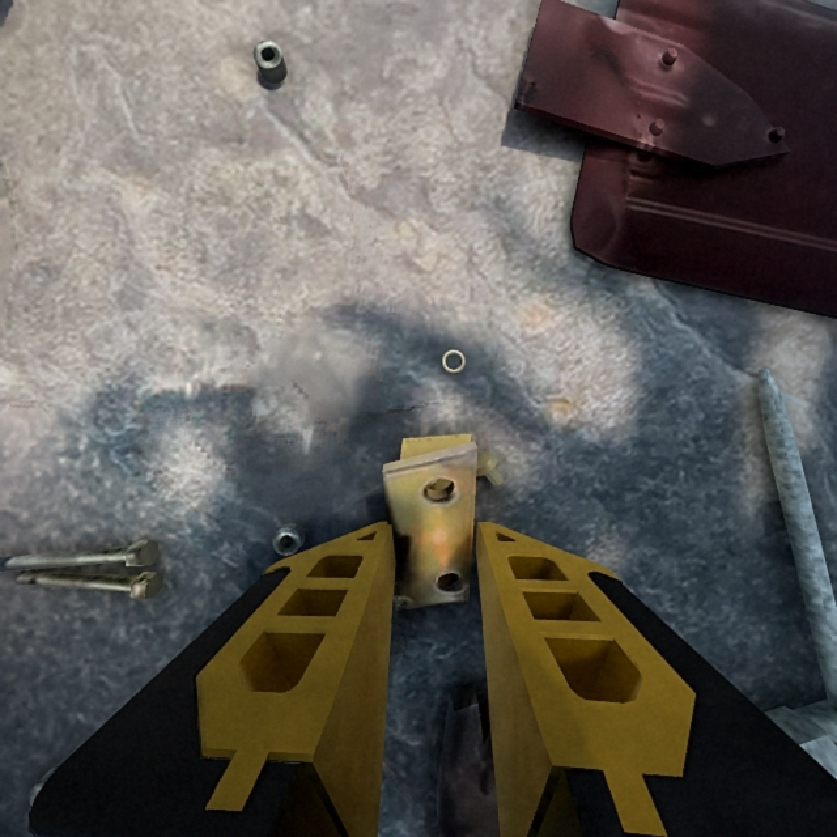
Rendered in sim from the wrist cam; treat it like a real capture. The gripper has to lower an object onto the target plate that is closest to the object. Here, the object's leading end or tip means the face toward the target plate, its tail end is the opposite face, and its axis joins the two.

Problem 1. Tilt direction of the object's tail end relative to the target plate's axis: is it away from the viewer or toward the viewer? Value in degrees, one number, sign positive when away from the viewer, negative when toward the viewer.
24
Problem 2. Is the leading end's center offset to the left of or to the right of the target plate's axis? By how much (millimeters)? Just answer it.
0.0 mm
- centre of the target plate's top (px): [426, 518]
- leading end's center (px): [429, 533]
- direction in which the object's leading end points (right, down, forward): [-0.02, -0.42, 0.91]
